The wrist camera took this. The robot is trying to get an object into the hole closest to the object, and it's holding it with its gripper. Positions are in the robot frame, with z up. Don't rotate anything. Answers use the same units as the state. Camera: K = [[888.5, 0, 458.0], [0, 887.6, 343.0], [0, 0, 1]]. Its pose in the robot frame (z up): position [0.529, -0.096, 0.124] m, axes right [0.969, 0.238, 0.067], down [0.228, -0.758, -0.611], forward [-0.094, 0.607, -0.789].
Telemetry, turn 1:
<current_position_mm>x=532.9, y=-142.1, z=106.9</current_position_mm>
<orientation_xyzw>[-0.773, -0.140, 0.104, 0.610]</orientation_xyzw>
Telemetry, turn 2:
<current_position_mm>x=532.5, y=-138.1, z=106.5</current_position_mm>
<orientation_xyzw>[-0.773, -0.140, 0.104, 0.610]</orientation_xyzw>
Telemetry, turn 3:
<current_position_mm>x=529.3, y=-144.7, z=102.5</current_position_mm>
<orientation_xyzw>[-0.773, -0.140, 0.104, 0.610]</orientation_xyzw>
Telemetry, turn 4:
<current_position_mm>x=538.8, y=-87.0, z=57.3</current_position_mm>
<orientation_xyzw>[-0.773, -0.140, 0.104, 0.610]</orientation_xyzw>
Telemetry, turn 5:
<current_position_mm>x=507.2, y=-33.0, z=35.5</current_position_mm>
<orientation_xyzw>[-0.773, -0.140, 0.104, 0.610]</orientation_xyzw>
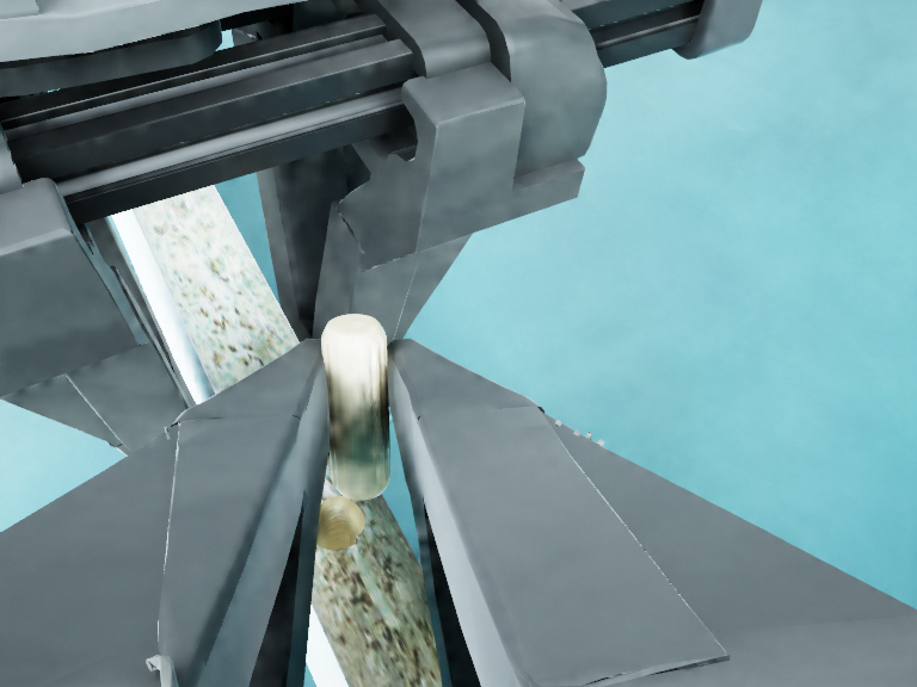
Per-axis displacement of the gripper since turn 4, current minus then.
x=-31.6, y=54.0, z=-21.8
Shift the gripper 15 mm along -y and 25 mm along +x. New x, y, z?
x=532.2, y=-48.0, z=35.5
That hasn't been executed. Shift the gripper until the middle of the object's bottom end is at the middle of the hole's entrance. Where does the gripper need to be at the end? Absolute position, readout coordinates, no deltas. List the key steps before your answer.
Now at x=507.2, y=-33.0, z=35.5
Move by x=-3.3, y=-1.8, z=-8.7
x: 507.2 - 3.3 = 503.9
y: -33.0 - 1.8 = -34.8
z: 35.5 - 8.7 = 26.8
So: x=503.9, y=-34.8, z=26.8
